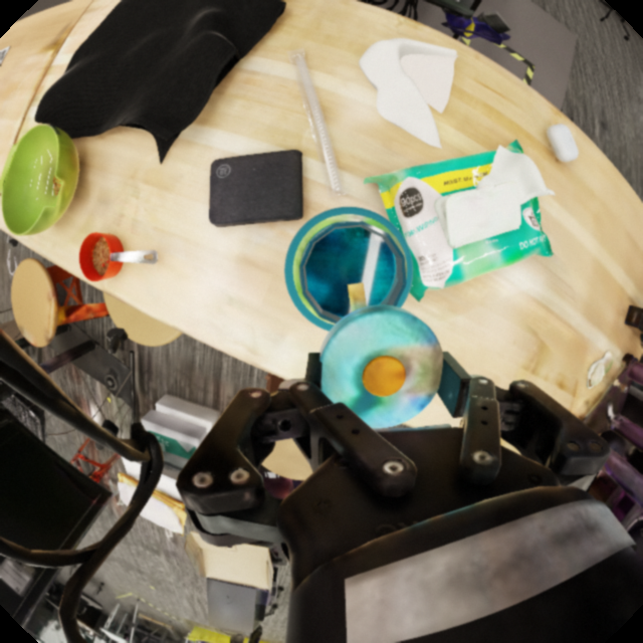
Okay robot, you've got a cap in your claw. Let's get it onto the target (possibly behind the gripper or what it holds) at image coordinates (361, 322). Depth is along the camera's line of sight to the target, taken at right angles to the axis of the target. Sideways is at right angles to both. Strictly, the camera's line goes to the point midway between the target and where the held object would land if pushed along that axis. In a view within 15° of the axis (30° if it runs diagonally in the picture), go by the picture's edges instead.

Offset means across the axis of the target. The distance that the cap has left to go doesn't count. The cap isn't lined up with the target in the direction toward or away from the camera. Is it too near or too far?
Too far

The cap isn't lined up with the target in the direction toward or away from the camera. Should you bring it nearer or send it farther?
Nearer
